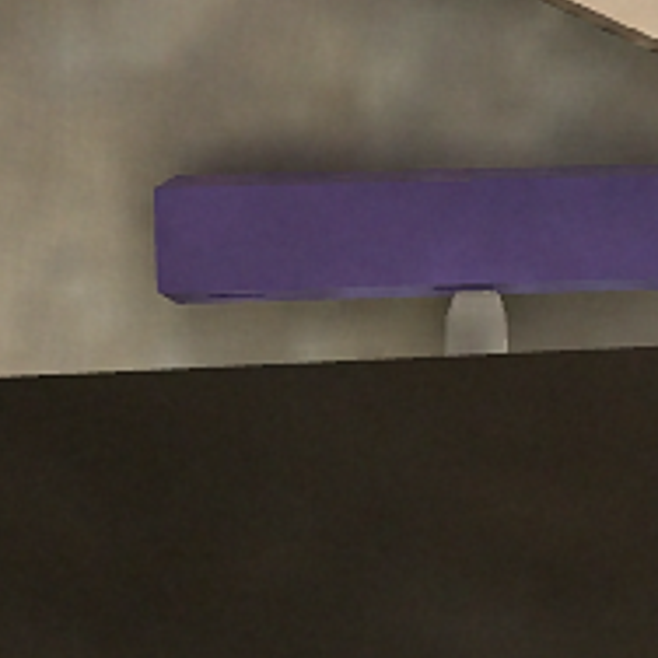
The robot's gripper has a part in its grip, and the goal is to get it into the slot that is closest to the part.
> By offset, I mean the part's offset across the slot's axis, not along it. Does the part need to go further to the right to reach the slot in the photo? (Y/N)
N
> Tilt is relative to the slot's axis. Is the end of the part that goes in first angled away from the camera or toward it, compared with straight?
toward
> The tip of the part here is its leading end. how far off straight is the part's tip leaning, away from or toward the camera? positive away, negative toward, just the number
-15°
